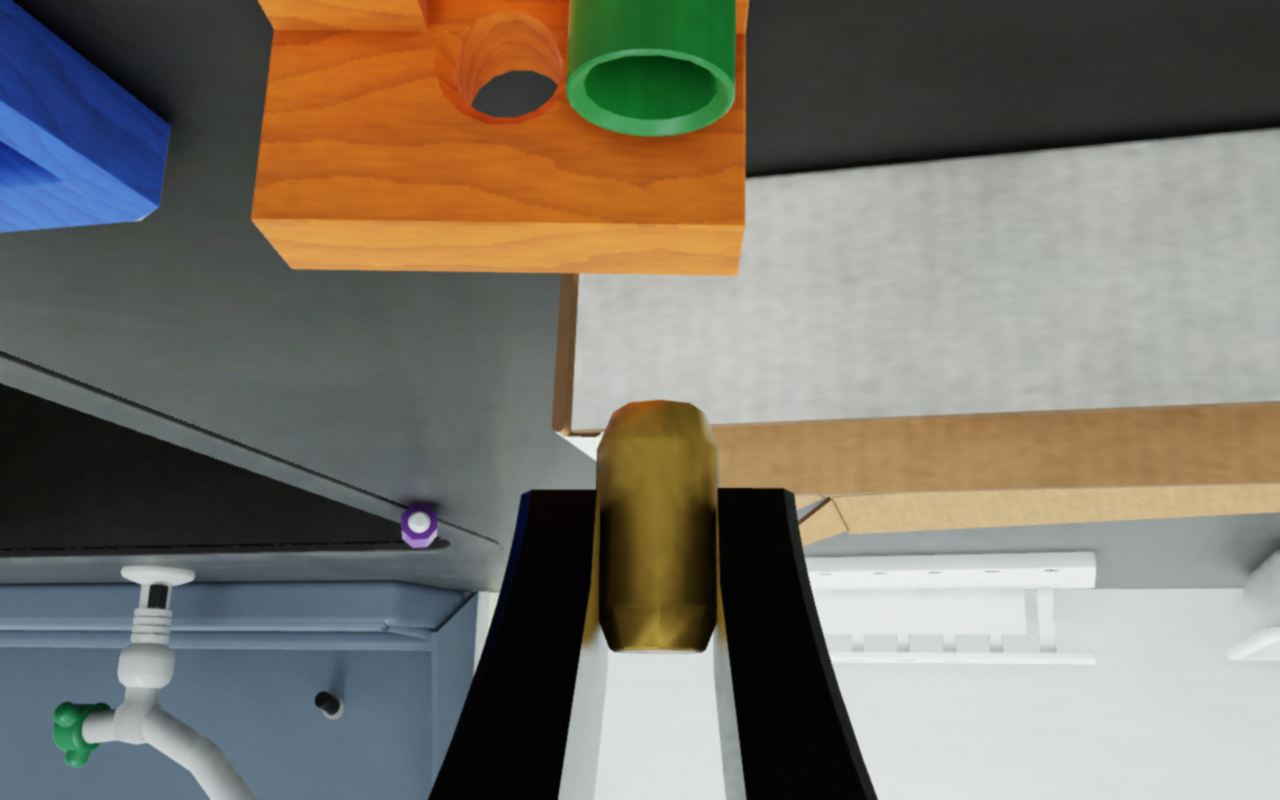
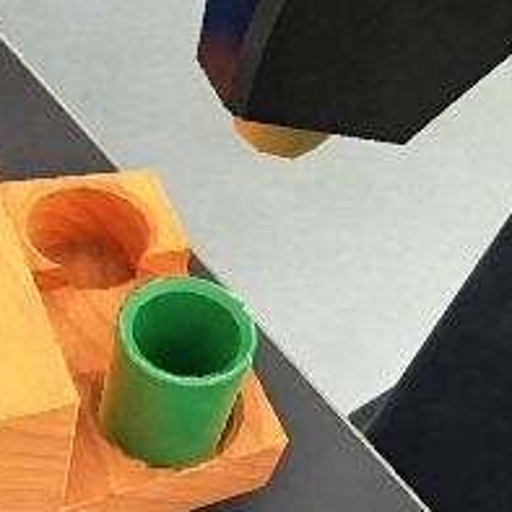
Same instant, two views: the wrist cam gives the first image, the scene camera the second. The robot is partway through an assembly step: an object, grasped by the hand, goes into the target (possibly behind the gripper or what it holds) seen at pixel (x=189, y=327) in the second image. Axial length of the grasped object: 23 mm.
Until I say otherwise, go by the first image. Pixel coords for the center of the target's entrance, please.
(650, 97)
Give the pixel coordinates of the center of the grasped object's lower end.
(658, 409)
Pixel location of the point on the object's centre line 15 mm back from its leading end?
(658, 565)
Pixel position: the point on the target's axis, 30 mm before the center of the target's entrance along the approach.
(642, 368)
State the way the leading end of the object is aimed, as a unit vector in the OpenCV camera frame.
[0.01, -0.97, 0.25]
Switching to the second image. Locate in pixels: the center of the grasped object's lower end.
(275, 130)
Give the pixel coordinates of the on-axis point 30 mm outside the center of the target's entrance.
(240, 155)
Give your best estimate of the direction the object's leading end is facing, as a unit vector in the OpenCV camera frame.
[-0.35, 0.60, 0.72]
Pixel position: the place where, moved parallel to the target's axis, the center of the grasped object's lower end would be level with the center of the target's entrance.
(208, 334)
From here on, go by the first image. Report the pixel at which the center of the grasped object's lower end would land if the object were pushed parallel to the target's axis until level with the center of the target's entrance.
(666, 87)
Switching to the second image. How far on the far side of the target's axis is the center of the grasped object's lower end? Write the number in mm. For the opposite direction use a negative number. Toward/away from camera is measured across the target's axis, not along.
0
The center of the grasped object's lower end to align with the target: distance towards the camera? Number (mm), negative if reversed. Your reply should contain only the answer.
0
